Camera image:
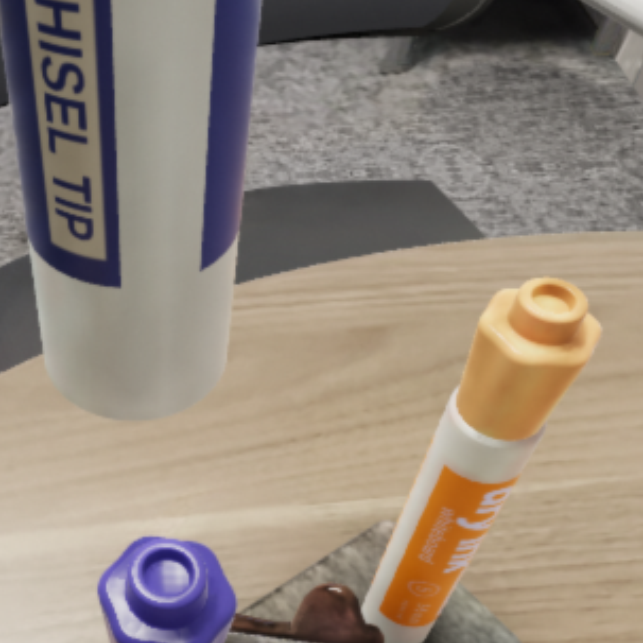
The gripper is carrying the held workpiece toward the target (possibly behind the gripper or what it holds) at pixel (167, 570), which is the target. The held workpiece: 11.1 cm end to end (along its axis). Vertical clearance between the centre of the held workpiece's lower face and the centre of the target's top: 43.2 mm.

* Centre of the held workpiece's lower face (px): (134, 353)
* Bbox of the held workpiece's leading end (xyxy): [44, 291, 226, 422]
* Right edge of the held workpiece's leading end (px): (226, 353)
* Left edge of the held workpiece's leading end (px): (45, 352)
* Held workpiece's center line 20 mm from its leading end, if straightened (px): (133, 181)
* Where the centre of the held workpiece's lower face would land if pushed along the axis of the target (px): (137, 571)
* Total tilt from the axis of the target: 1 degree
